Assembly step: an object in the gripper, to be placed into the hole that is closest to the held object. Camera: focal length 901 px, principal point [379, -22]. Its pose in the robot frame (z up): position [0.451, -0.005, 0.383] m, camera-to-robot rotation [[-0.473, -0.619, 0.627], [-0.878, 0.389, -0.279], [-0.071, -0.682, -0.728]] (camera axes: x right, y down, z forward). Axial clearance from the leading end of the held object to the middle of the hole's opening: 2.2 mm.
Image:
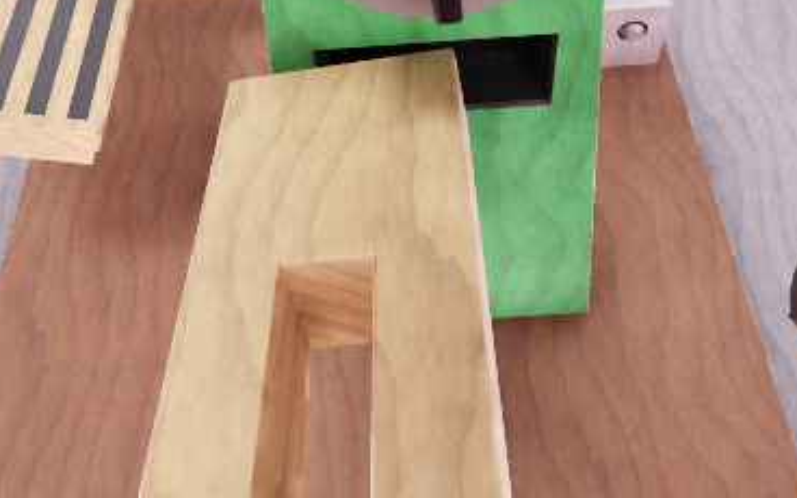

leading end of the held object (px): [350, 102]
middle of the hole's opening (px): [438, 78]
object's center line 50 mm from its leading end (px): [336, 411]
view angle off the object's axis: 41°
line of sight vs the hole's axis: 53°
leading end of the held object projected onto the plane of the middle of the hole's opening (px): [350, 90]
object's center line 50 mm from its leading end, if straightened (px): [354, 460]

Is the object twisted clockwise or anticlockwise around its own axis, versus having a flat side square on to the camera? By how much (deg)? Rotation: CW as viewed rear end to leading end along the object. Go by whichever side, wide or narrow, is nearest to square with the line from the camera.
anticlockwise, 14°

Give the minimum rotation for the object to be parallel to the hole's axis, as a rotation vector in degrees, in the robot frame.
[-6, -13, 1]

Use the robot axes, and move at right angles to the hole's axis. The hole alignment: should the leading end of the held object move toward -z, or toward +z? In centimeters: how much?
+z, 0.14 cm

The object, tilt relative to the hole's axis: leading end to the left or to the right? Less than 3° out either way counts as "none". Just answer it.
none

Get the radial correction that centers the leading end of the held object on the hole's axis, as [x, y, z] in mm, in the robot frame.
[-6.1, -12.2, 1.4]

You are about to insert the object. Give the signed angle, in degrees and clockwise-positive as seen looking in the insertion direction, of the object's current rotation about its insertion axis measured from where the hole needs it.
-7°

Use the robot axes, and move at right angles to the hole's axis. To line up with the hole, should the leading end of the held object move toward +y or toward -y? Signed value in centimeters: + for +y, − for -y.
-1.22

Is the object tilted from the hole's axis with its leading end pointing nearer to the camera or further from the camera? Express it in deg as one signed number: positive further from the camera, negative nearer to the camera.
14

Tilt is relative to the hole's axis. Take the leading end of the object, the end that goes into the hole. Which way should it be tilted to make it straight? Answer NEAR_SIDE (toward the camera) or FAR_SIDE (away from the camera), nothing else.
NEAR_SIDE

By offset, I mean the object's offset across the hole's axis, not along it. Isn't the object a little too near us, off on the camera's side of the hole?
No

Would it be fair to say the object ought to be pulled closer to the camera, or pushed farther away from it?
pulled

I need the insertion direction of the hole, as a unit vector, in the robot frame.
[0.89, -0.45, 0.00]
